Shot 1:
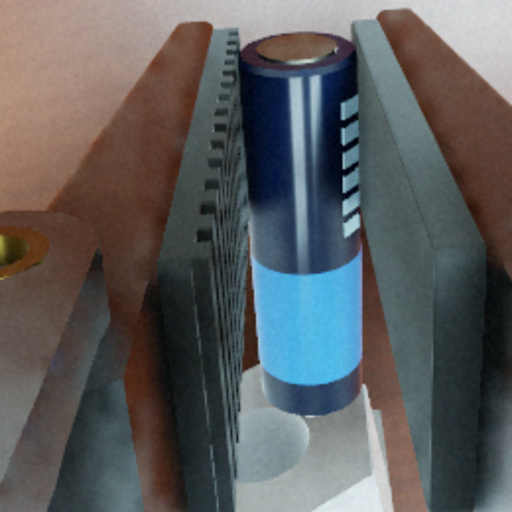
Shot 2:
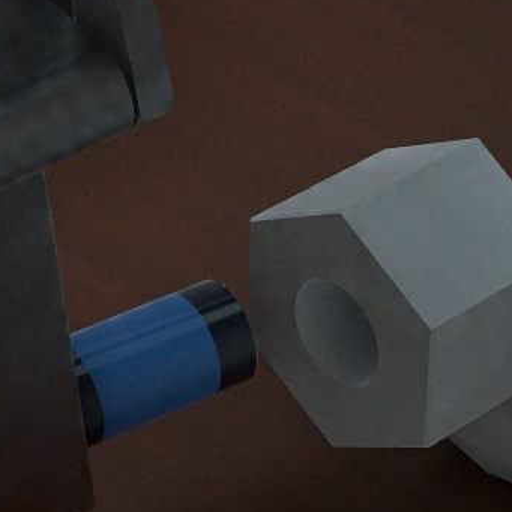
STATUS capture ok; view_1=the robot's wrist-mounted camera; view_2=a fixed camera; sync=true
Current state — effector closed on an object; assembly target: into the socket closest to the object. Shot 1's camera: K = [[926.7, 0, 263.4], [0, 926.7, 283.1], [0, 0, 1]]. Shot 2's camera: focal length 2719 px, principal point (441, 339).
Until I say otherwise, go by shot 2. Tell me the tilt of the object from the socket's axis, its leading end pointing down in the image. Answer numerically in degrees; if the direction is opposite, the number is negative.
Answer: 6
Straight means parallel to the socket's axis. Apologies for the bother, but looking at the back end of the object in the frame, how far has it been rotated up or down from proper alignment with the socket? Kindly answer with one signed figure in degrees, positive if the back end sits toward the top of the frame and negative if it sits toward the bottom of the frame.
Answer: +6°
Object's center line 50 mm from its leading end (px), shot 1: (296, 48)
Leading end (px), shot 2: (239, 325)
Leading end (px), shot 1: (312, 394)
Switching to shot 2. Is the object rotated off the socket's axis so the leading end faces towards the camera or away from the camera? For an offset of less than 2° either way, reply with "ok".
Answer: Towards
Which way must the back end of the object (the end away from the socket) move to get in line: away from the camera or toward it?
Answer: Toward it
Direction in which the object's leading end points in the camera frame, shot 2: [0.80, -0.35, 0.48]
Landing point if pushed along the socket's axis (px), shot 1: (323, 434)
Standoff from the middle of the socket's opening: 7.9 mm
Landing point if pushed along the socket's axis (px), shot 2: (283, 300)
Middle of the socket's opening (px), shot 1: (258, 443)
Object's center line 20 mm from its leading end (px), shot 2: (105, 380)
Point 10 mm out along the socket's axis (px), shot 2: (280, 365)
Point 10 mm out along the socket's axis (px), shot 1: (242, 394)
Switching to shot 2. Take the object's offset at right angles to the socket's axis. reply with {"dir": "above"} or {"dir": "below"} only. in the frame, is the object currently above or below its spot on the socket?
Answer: {"dir": "above"}
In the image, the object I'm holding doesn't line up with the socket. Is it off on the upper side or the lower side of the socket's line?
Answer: upper
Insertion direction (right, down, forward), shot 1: [0.23, 0.80, 0.55]
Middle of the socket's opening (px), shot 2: (336, 333)
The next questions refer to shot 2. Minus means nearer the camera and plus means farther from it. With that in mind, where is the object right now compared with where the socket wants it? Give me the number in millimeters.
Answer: +6.7 mm
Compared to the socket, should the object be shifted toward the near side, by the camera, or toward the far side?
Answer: Toward the near side, 6.7 mm.
